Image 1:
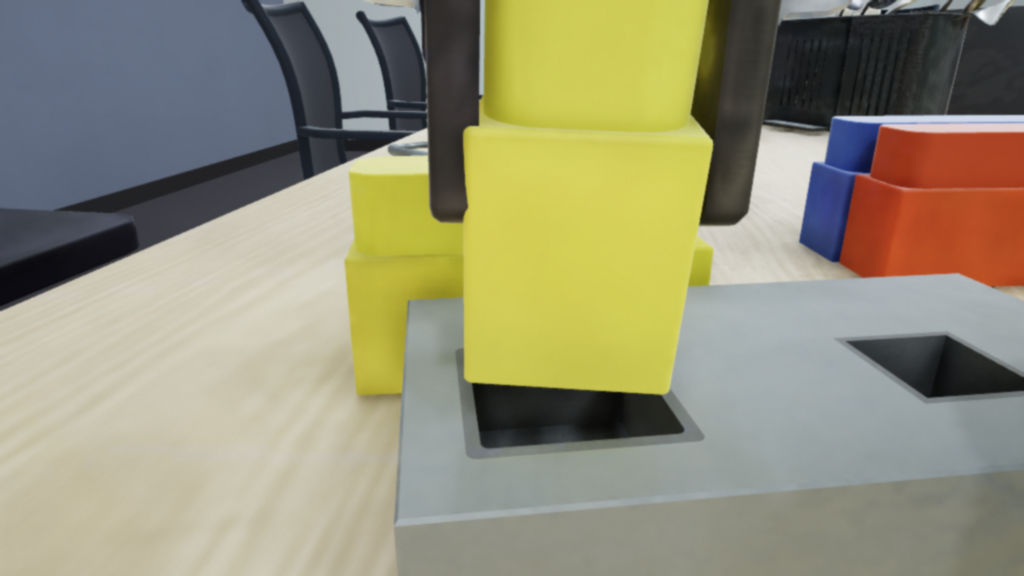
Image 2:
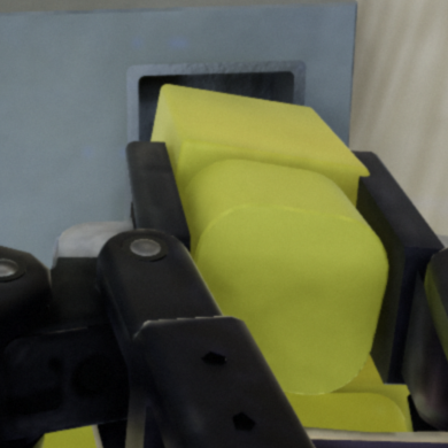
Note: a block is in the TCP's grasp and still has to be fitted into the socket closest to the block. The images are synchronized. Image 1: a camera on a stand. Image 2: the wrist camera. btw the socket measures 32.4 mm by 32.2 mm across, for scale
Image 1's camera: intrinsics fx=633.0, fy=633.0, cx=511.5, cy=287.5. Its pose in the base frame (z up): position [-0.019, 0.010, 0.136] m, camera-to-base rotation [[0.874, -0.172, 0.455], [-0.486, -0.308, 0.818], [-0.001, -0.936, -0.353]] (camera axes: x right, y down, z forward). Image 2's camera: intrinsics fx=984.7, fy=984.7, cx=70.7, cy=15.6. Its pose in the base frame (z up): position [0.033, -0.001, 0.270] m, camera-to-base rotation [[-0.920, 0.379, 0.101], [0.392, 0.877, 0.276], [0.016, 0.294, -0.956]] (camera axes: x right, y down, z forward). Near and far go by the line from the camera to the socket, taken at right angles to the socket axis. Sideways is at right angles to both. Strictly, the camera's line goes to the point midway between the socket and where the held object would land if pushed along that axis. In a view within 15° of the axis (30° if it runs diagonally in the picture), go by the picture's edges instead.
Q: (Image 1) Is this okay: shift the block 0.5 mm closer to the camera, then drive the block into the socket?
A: No. Swing the block's tail end 2° left and 7° farther from the camera, pivoting on its leading end. Roll it 11° counterclockwise, as seen from its tail end. Then make that move, and guide it straight in.
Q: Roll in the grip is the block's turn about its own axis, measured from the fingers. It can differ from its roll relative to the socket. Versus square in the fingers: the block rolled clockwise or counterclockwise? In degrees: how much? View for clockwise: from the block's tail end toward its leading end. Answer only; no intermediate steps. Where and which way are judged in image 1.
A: Clockwise, 7°
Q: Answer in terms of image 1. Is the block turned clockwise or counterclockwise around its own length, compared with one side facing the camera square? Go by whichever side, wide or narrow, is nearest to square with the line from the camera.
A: Counterclockwise
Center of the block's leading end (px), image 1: (565, 334)
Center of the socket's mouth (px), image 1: (564, 388)
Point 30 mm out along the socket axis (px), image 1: (569, 223)
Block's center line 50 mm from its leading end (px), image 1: (590, 19)
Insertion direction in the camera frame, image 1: [0.00, 0.94, 0.35]
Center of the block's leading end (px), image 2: (223, 169)
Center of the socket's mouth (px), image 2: (215, 145)
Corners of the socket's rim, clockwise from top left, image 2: (138, 75), (294, 71), (288, 212), (139, 216)
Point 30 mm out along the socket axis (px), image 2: (240, 214)
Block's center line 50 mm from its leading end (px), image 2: (273, 275)
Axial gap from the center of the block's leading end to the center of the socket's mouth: 10.2 mm
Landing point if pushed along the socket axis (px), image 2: (215, 148)
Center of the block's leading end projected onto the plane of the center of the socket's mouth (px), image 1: (563, 386)
